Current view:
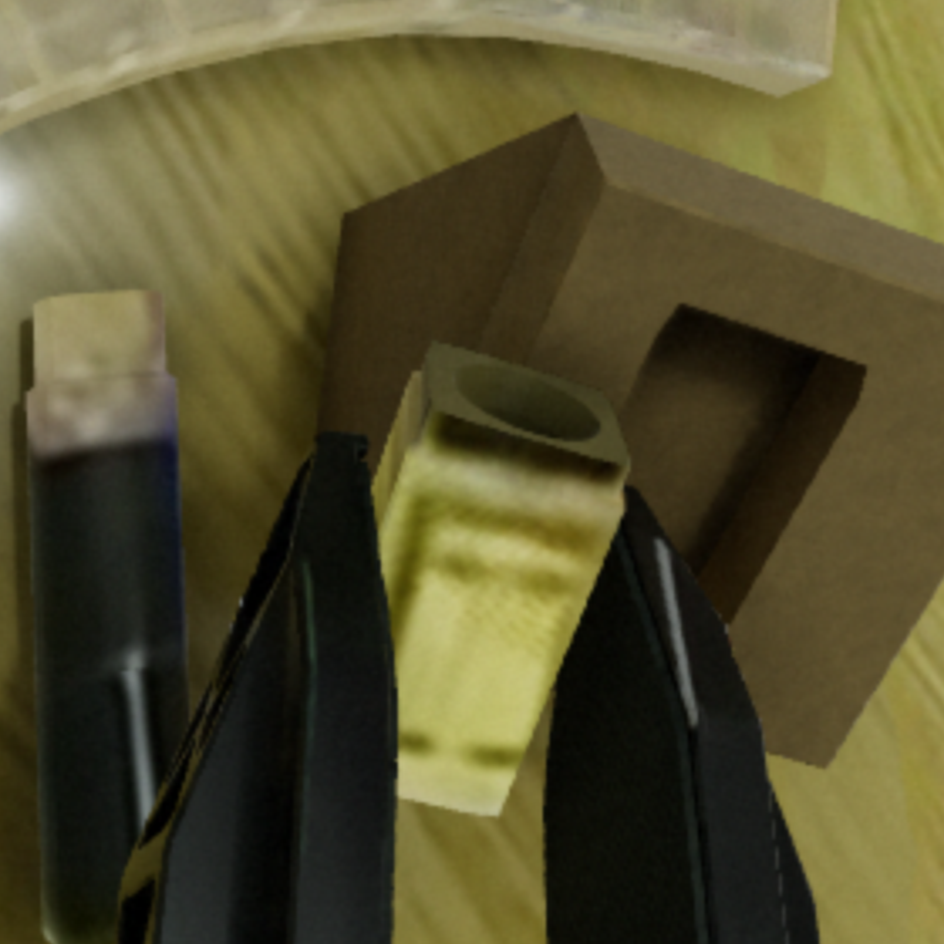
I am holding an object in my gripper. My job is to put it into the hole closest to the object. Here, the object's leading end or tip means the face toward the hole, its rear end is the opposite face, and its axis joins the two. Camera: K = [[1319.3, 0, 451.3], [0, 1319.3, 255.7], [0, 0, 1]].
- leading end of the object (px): [458, 523]
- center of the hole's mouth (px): [694, 493]
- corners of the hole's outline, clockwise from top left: [673, 300], [875, 369], [712, 664], [525, 609]
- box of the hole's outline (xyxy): [525, 300, 875, 664]
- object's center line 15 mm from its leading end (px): [465, 596]
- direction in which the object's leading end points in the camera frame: [-0.05, -0.29, 0.96]
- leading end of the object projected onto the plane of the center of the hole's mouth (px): [456, 502]
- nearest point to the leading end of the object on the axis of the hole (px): [701, 513]

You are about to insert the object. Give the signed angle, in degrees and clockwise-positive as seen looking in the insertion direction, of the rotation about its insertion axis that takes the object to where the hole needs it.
+2°

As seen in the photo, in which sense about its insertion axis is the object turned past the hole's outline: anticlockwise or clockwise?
anticlockwise

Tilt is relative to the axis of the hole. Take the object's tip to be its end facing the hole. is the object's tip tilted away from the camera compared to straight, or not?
yes

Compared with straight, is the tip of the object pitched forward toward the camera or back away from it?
The tip is pitched back away from the camera.

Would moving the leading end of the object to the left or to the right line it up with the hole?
right

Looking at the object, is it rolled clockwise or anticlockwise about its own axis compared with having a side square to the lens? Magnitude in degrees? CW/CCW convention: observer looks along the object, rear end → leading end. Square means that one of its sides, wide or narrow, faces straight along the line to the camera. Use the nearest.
24° clockwise

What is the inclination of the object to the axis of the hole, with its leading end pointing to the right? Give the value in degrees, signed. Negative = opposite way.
-2
